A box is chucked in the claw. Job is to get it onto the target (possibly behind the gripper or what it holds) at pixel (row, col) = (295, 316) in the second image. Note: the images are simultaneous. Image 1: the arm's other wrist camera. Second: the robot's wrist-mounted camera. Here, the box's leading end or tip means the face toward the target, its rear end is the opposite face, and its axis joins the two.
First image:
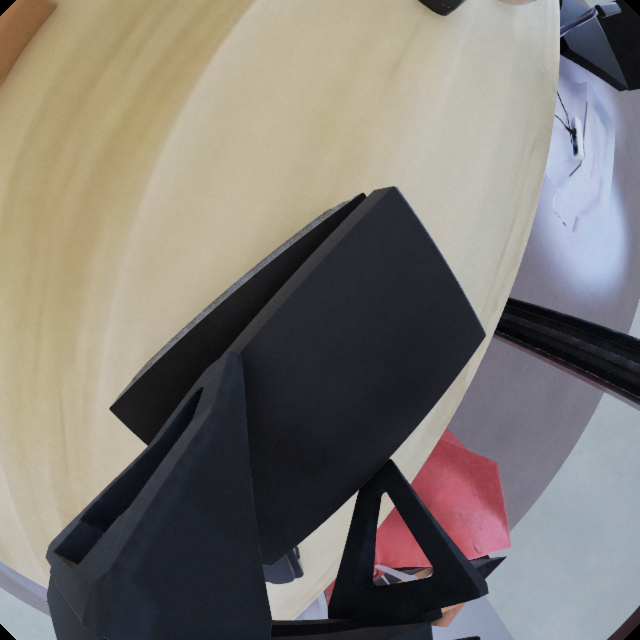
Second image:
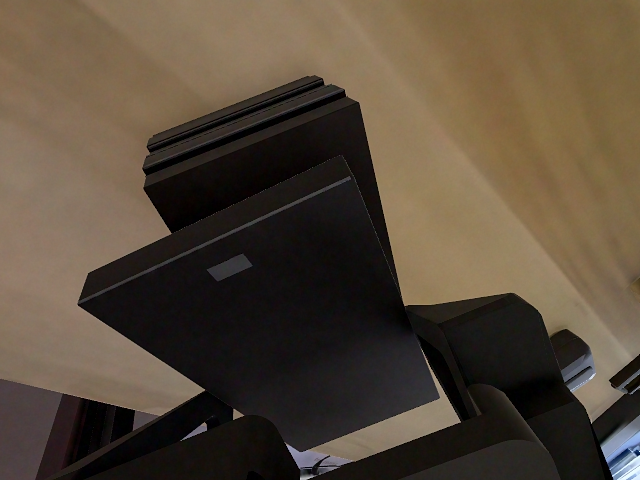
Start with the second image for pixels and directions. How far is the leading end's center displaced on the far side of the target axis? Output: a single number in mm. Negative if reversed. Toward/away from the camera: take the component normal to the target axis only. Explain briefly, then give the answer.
The second image: leading end at (310, 340), target at (316, 295)
The first image: leading end at (307, 414), target at (279, 379)
Let g be the gap along the axis, d the offset away from the second image's camera, and s the offset to the right in the second image
s ≈ -10.9 mm
In the second image it looks 17.1 mm out along the axis: 0.67 g + 0.74 d + 0.03 s = 17.1
In the first image it looks 16.3 mm out along the axis: 0.43 g - 0.48 d - 0.76 s = 16.3
Solving: g = 22.3 mm, d = 3.3 mm
Final answer: 3.3
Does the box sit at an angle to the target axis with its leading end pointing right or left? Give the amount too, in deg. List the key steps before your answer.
Leading end at (310, 340)
10 mm back along its center line: (315, 359)
If it were straight, that would be at (317, 356)
The difference has a component of 3.3 px left
At about 2.33 px/mm, that's 3.3 / 2.33 = 1.4 mm
Its rear end leans asin(1.4 / 10) = 8° that way, so its leading end points right
Final answer: 8° right
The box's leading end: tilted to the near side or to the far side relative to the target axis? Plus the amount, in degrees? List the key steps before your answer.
Leading end at (310, 340)
10 mm back along its center line: (315, 359)
If it were straight, that would be at (317, 356)
The difference has a component of 2.3 px to the far side
At about 1.53 px/mm, that's 2.3 / 1.53 = 1.5 mm
Its rear end leans asin(1.5 / 10) = 9° that way, so its leading end points to the near side
Final answer: 9° to the near side
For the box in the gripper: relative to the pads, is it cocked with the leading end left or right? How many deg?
0°
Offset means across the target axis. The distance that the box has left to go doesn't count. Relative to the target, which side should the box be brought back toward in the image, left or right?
Right
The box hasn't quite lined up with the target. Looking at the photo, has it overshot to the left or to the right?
It has overshot to the left.
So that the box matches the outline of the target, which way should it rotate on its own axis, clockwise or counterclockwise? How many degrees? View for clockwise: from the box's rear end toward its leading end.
8° clockwise
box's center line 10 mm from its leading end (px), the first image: (316, 427)
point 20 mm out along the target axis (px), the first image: (283, 399)
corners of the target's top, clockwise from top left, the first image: (107, 409), (363, 190), (454, 336), (225, 506)
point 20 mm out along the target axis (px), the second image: (329, 321)
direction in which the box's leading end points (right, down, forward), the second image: [-0.21, -0.64, 0.73]
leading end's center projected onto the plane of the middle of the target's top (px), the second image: (298, 308)
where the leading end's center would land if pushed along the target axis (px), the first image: (300, 390)
